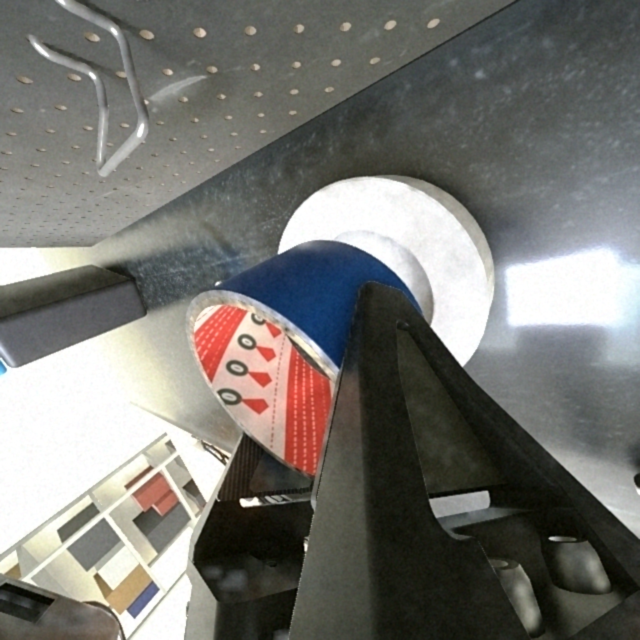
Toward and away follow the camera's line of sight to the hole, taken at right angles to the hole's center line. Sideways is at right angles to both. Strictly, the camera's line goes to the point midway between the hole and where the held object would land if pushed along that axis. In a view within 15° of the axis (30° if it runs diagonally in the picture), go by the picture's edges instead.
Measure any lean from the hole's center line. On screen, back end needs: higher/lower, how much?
Higher, 3°
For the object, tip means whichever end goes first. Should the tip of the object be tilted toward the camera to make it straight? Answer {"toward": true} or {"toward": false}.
{"toward": false}
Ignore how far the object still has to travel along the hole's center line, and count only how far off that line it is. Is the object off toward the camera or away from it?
toward
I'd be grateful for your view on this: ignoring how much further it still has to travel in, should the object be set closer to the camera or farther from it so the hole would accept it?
farther
